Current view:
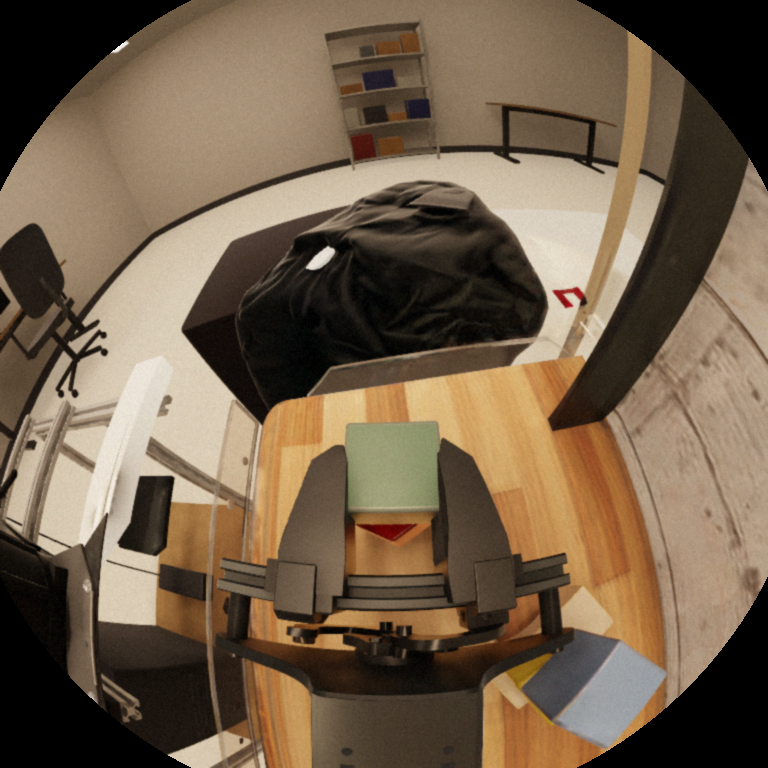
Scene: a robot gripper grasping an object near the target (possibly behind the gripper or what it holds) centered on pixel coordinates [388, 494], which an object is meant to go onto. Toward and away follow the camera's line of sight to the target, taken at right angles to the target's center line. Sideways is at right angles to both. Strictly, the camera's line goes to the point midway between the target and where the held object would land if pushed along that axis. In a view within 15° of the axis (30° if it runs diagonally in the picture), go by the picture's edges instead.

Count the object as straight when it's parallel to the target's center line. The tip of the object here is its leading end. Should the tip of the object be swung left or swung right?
It should be swung right.

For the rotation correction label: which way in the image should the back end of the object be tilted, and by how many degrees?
Left, 4.0°

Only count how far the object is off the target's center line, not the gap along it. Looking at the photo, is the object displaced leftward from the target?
No

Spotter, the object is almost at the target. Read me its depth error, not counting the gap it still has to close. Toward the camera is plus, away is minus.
+4.6 mm

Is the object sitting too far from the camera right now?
No

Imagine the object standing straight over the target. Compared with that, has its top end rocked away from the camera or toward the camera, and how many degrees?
Toward the camera, 4.2 degrees.

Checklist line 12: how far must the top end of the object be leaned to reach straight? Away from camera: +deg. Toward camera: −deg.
4.2°
